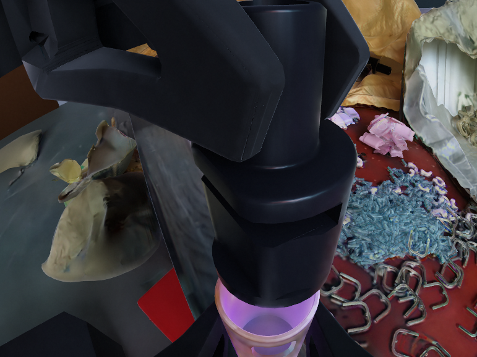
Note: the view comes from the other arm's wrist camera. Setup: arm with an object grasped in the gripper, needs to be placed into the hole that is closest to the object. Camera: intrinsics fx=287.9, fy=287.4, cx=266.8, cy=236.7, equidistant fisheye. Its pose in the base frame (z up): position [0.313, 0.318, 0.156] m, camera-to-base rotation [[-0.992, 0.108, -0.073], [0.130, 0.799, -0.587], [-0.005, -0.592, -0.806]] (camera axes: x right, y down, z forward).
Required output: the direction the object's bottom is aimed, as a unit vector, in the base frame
[-0.02, 0.05, -1.00]
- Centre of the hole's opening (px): [267, 290]

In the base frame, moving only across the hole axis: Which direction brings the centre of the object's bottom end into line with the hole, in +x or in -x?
+x
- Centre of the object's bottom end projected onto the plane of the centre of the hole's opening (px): [272, 291]

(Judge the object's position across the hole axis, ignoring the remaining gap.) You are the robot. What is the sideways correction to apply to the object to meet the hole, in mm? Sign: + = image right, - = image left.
-2 mm

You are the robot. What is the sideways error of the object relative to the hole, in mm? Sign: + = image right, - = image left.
+2 mm
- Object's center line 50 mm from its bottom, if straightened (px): [277, 24]
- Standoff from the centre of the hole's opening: 19 mm

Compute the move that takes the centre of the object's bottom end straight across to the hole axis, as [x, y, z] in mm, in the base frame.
[1.4, -0.8, 0.0]

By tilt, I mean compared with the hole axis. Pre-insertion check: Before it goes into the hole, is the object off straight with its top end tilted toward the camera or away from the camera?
Its top end is tilted 3° away from the camera.
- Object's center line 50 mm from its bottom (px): [267, 22]
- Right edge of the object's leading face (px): [331, 256]

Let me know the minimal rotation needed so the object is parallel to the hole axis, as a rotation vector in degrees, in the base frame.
[-3, -1, 0]
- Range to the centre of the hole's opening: 8.5 cm
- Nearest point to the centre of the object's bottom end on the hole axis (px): [266, 254]

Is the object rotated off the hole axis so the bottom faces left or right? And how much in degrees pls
Right, 1 degree

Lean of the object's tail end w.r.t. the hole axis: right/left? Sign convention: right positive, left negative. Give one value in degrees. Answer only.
-1
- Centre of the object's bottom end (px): [273, 257]
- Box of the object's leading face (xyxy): [216, 214, 331, 309]
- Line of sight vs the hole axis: 26 degrees
